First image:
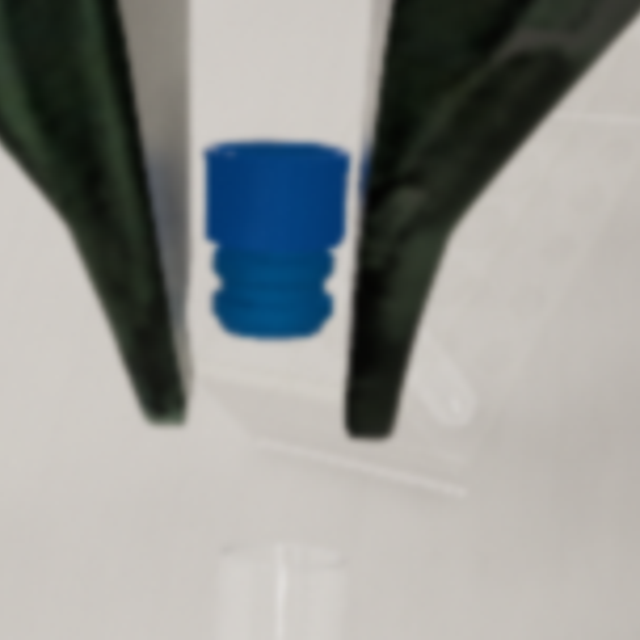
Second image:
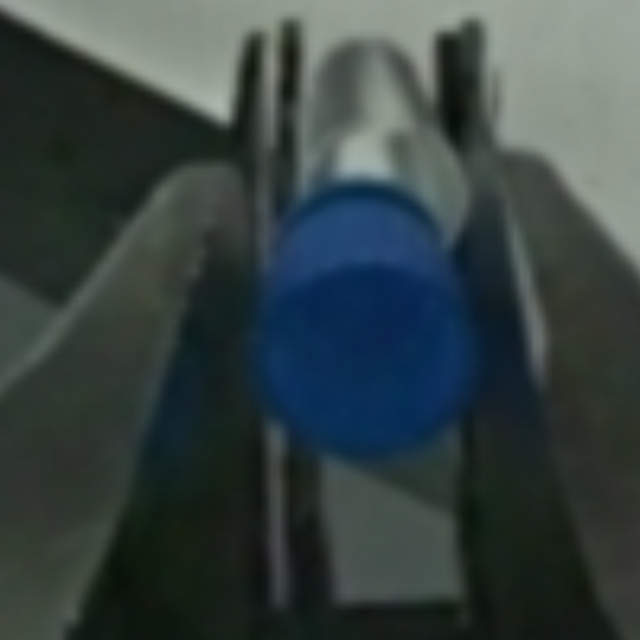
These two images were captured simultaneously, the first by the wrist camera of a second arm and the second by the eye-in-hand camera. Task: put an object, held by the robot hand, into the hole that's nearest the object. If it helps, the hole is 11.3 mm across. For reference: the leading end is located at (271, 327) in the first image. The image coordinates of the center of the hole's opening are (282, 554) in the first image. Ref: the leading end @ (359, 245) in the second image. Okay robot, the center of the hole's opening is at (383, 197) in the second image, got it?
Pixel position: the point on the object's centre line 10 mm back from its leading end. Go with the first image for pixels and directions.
(274, 221)

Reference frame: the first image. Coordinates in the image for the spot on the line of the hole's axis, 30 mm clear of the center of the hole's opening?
(298, 235)

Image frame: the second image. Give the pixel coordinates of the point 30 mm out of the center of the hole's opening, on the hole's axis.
(395, 275)

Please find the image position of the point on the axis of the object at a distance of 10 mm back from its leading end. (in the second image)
(362, 314)

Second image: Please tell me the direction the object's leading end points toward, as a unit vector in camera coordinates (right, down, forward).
[-0.01, -0.21, 0.98]

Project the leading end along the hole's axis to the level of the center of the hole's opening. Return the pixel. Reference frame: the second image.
(354, 194)

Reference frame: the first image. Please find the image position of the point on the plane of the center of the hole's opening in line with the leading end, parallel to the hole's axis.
(261, 553)

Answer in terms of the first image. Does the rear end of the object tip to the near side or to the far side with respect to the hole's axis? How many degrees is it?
near side, 14.0 degrees

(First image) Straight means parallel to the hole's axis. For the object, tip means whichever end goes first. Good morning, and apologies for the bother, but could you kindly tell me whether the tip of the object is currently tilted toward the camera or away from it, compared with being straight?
Away

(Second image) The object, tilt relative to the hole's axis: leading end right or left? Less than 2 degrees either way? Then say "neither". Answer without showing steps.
neither

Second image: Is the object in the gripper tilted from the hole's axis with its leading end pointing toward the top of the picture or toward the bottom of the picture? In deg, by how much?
up, 14.0 degrees

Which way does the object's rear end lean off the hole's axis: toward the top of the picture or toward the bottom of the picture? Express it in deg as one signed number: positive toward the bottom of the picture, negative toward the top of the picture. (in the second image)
+14.0
